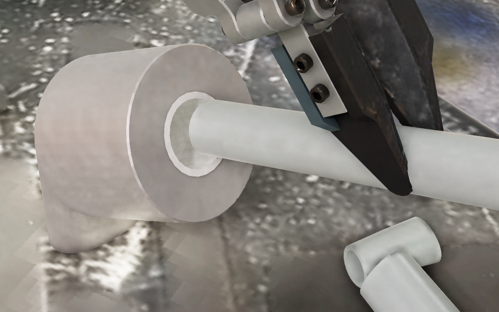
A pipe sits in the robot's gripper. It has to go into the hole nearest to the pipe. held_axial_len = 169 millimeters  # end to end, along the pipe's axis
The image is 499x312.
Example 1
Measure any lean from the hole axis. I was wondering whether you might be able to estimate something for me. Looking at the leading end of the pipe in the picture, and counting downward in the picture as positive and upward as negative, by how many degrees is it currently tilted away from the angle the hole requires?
-8°

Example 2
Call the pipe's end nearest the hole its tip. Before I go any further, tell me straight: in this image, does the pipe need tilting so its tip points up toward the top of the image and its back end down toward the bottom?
No

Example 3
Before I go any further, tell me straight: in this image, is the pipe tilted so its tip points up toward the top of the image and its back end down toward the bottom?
Yes

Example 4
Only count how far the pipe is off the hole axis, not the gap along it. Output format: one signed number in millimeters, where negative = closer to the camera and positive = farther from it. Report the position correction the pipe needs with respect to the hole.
-1.9

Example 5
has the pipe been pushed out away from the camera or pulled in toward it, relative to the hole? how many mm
pushed out away from the camera, 1.9 mm

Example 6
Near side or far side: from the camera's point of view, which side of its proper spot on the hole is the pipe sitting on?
Far side

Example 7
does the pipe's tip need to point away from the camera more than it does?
yes

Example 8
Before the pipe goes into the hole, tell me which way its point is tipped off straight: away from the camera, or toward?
Toward

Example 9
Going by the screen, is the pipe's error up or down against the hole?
The error is up on the screen.

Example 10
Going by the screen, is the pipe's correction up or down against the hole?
The correction is down on the screen.
